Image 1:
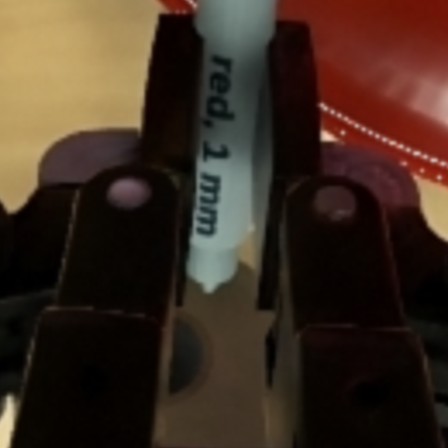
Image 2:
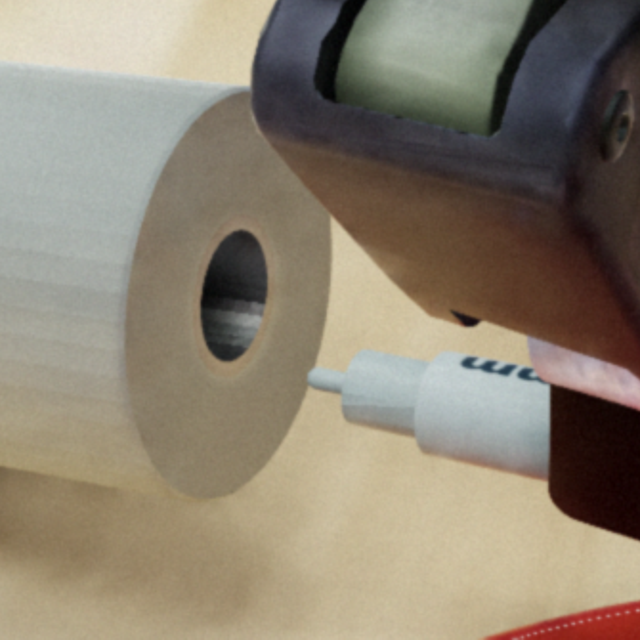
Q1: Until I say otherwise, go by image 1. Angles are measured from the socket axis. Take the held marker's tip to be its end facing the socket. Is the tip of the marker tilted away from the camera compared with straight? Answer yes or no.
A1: no

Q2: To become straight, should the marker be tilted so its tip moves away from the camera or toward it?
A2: It should be tilted so its tip moves away from the camera.

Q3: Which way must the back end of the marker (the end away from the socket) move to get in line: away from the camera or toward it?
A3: Toward it

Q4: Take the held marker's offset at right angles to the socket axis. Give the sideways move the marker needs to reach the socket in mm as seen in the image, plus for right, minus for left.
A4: -8.1 mm

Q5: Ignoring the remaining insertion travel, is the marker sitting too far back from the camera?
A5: Yes.
